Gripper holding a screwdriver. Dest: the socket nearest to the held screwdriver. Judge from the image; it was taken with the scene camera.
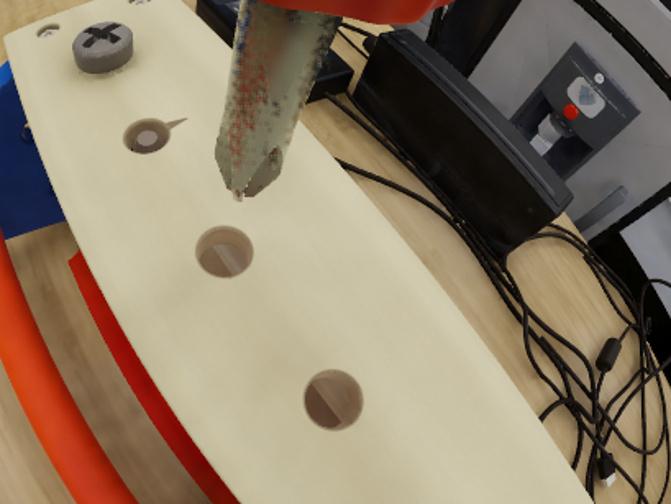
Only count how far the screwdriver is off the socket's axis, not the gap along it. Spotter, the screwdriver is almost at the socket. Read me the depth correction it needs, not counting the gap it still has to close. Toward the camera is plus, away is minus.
+3.2 mm

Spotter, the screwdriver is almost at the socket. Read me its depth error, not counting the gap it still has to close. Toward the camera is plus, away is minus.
-3.2 mm

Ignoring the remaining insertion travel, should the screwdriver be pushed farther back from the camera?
No.

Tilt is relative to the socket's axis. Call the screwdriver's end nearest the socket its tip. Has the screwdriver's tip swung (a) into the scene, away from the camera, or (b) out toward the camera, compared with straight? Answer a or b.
a

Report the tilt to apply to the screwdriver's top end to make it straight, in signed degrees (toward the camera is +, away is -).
-9°

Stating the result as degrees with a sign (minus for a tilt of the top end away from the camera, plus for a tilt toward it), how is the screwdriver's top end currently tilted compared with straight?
+9°

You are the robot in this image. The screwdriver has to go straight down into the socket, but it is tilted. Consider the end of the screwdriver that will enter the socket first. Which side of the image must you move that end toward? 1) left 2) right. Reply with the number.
2

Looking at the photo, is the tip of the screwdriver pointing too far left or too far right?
It's pointing too far left.

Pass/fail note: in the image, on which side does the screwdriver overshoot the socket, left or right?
Right

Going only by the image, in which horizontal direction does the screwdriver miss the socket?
Rightward
